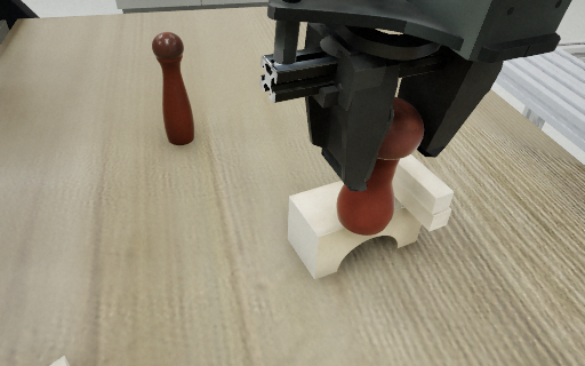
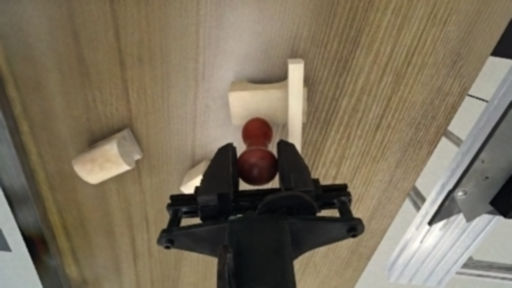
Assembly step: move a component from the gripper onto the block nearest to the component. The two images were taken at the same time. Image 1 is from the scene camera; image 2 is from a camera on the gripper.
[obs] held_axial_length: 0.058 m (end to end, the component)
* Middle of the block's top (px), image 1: [345, 201]
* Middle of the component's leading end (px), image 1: [362, 216]
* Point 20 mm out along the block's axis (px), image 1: [349, 167]
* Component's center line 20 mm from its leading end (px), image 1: [370, 183]
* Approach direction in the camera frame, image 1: [-0.03, 0.78, 0.63]
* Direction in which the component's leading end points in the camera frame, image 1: [-0.07, 0.74, 0.67]
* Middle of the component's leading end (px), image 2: [257, 129]
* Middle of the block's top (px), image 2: [258, 108]
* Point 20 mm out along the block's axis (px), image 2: [257, 119]
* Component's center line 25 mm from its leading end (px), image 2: [257, 147]
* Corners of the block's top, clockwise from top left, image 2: [227, 91], [286, 88], [286, 124], [231, 126]
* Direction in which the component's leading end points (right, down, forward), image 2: [0.01, -0.56, 0.83]
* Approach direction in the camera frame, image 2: [0.02, -0.50, 0.87]
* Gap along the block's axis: 4.6 mm
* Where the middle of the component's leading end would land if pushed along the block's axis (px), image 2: [257, 126]
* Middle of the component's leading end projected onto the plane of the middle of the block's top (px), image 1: [360, 224]
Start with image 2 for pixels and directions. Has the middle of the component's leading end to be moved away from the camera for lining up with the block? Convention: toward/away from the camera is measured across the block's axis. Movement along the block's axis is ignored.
No
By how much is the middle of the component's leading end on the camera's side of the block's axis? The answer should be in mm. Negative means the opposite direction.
-16.0
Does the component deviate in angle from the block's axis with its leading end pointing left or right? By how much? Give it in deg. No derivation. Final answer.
1 deg left
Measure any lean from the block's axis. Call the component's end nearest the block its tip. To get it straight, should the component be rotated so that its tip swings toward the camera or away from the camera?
Away from the camera
